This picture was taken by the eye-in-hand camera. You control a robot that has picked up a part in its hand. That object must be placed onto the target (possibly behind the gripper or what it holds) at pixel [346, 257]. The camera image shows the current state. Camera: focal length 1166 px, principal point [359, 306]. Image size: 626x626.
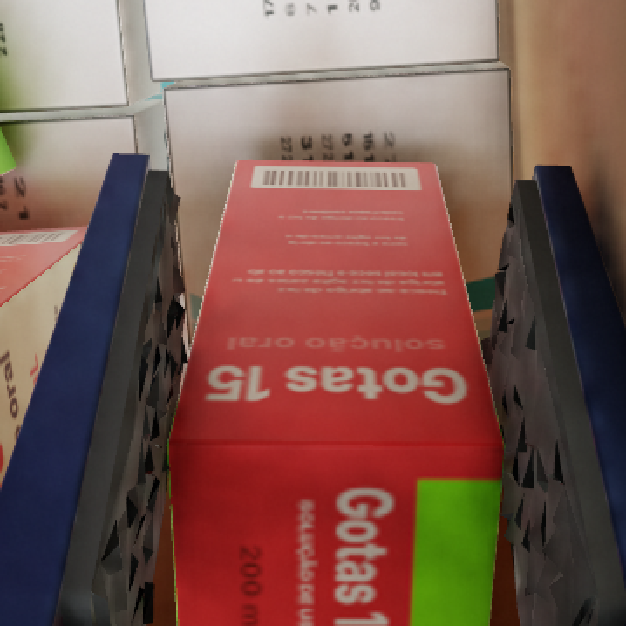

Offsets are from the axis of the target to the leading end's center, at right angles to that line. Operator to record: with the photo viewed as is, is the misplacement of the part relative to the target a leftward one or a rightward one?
Leftward
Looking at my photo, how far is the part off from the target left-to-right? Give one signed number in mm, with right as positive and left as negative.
-1.5 mm
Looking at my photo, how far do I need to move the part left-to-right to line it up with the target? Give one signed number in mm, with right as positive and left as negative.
+1.5 mm
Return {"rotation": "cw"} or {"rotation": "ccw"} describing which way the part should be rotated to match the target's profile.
{"rotation": "ccw"}
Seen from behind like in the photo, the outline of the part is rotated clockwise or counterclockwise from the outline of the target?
clockwise
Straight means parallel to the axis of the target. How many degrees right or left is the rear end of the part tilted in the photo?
3° right.
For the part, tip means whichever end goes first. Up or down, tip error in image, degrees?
Up 11°
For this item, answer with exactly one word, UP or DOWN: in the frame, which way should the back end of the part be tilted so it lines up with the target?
UP
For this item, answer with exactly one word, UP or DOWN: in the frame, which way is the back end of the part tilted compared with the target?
DOWN
